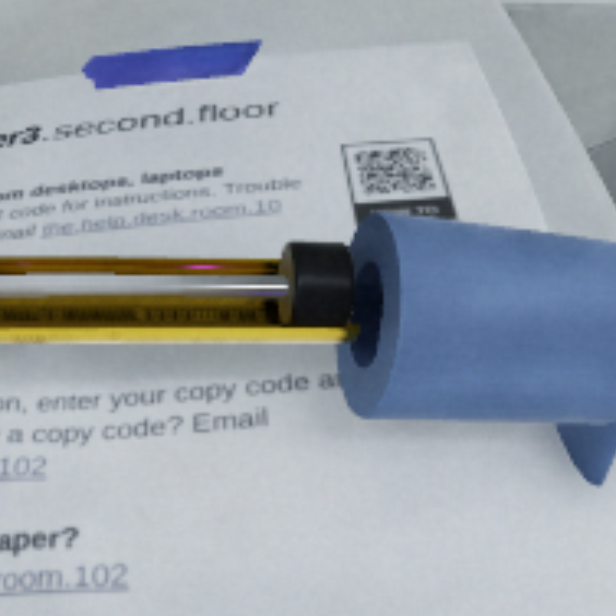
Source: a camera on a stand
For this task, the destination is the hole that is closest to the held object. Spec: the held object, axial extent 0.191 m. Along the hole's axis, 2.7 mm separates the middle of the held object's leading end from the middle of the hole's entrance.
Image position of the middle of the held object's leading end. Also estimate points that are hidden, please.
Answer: (349, 293)
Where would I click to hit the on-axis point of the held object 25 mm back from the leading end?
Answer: (205, 291)
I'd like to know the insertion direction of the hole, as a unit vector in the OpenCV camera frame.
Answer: [0.95, 0.05, 0.31]
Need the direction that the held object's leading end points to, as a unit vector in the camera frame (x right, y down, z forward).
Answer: [0.96, 0.00, 0.29]
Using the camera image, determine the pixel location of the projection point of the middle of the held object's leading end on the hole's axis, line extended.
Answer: (349, 313)
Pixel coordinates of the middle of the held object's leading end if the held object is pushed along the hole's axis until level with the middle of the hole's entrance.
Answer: (364, 294)
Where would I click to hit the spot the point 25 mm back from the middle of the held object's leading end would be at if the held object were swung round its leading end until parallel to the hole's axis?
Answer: (205, 282)
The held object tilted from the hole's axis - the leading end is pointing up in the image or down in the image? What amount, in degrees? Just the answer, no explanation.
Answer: 3 degrees up
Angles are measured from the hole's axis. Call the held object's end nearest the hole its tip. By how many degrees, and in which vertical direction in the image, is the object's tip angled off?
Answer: 3° up
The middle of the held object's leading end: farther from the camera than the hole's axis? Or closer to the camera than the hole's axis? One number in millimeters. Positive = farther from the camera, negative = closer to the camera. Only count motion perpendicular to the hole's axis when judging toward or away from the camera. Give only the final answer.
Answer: 0.9
